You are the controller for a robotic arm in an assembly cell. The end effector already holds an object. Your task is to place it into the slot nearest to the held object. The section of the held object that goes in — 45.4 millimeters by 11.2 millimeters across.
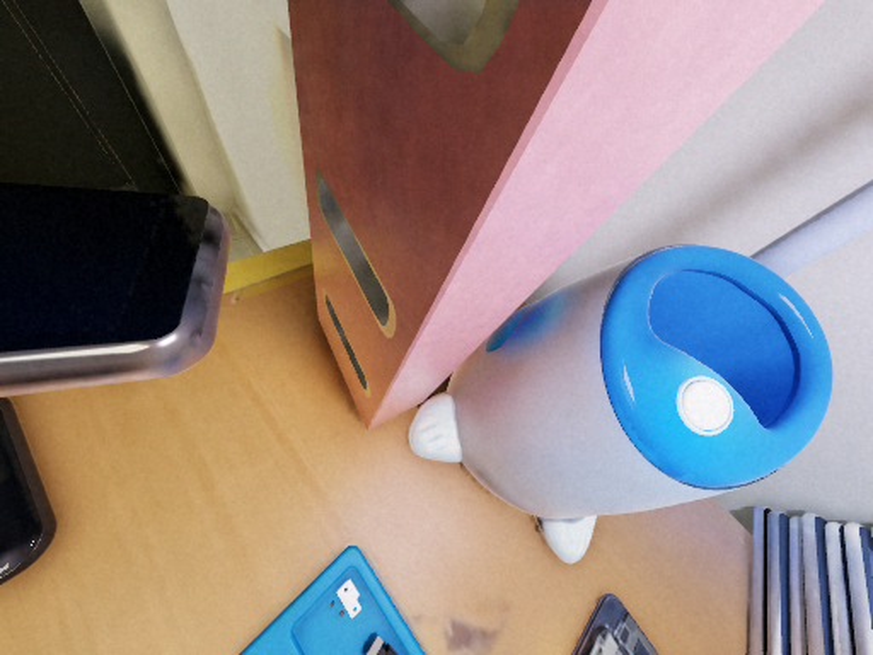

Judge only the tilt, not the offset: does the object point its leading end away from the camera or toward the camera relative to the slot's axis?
toward

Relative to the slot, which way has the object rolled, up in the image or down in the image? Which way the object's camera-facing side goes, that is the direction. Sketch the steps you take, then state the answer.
Across its leading end, its midline runs from [214, 257] to [229, 288]
Matched to the slot, that would run from [214, 259] to [229, 286]
So it's rolled about 6° up in the image
So: up

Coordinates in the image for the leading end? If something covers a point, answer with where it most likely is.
[222, 274]

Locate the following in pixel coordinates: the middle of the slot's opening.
[350, 249]

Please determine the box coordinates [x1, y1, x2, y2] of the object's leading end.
[203, 211, 235, 351]

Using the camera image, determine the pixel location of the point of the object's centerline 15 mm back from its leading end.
[129, 275]

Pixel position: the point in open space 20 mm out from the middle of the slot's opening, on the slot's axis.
[266, 263]

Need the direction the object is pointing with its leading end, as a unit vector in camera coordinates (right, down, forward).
[0.92, -0.09, 0.37]

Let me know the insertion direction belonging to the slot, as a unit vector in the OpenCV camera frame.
[0.82, -0.30, 0.49]

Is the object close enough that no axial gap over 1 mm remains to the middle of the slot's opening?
no

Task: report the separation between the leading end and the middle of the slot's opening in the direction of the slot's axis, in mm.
28.6 mm

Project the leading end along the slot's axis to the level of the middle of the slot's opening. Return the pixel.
[350, 251]

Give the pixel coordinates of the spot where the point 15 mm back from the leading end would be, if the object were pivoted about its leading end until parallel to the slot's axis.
[127, 290]
